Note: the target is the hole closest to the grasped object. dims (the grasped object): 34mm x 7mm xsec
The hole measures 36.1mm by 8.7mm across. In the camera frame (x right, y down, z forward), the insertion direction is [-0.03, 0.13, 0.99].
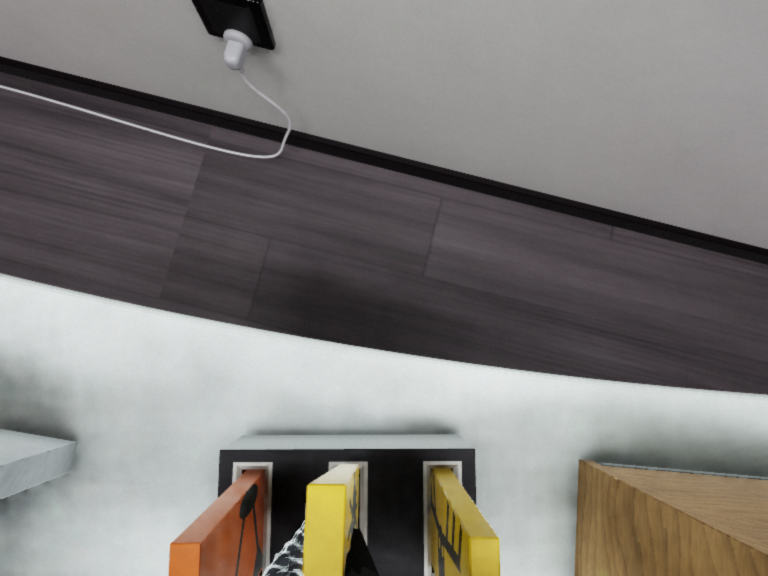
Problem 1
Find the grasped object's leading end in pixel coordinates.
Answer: (347, 516)

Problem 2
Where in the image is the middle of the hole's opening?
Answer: (347, 522)

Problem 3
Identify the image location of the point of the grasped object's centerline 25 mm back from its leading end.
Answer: (343, 528)

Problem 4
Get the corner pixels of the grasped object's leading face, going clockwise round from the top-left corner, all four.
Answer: (339, 463), (359, 464), (356, 572), (335, 572)

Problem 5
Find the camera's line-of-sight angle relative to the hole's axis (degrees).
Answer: 18°

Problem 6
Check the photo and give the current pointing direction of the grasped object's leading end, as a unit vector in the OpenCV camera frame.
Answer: [-0.02, 0.30, 0.95]

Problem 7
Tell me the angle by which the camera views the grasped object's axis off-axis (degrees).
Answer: 8°

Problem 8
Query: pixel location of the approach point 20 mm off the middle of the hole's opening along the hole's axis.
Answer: (344, 544)

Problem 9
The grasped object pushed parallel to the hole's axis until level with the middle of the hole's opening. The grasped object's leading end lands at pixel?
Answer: (348, 511)

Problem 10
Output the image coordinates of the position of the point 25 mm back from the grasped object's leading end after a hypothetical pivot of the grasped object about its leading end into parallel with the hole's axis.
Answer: (344, 544)

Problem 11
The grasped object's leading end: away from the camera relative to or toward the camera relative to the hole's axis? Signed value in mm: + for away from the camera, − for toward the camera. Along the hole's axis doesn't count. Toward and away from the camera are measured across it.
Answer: -4

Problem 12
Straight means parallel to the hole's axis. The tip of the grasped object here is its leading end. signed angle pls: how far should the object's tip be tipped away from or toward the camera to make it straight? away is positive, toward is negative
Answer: -10°

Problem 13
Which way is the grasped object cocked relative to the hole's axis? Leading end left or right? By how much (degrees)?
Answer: Right, 2°

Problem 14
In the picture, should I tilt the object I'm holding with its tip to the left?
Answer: Yes
